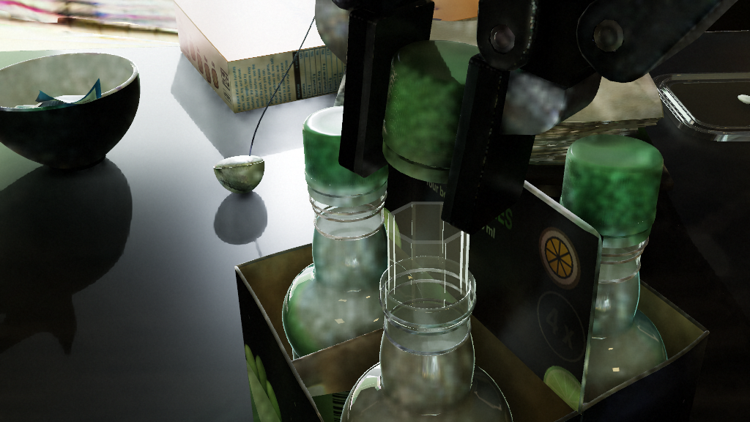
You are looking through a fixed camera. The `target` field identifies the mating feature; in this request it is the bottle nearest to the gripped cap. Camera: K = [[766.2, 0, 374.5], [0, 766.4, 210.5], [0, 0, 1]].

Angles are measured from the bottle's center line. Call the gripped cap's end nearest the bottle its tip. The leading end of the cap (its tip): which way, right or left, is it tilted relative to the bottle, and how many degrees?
Left, 7.0°
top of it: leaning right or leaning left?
right
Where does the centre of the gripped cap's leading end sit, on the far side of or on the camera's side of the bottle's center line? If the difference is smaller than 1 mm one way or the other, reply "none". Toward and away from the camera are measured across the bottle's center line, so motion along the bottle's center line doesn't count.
none
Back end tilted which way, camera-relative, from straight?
Toward the camera.
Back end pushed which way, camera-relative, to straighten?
Away from the camera.
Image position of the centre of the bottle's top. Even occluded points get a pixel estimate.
(428, 221)
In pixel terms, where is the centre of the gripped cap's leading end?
(436, 154)
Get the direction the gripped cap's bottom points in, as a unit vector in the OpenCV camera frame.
[-0.09, 0.82, 0.56]
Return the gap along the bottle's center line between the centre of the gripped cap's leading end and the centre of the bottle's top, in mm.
18.1
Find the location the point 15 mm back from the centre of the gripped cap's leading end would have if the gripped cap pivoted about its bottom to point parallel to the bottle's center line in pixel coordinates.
(437, 92)
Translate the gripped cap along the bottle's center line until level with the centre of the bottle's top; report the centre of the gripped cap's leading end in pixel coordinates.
(435, 223)
